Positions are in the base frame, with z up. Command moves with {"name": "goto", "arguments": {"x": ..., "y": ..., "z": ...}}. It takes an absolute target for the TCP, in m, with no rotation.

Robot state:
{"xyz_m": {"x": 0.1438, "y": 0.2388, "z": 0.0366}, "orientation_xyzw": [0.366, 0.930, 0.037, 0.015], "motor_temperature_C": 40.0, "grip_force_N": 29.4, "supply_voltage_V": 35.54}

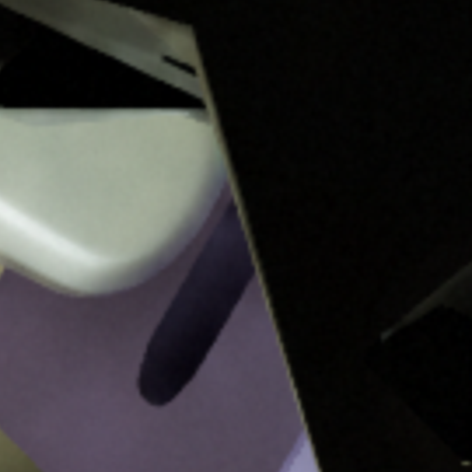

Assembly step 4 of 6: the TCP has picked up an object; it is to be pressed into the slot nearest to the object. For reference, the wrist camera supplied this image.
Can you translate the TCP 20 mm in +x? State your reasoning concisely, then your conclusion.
Now at {"x": 0.1438, "y": 0.2388, "z": 0.0366}
Move by {"x": 0.0200, "y": 0.0000, "z": 0.0000}
x: 0.1438 + 0.0200 = 0.1638
y: 0.2388 + 0.0000 = 0.2388
z: 0.0366 + 0.0000 = 0.0366
So: {"name": "goto", "arguments": {"x": 0.1638, "y": 0.2388, "z": 0.0366}}
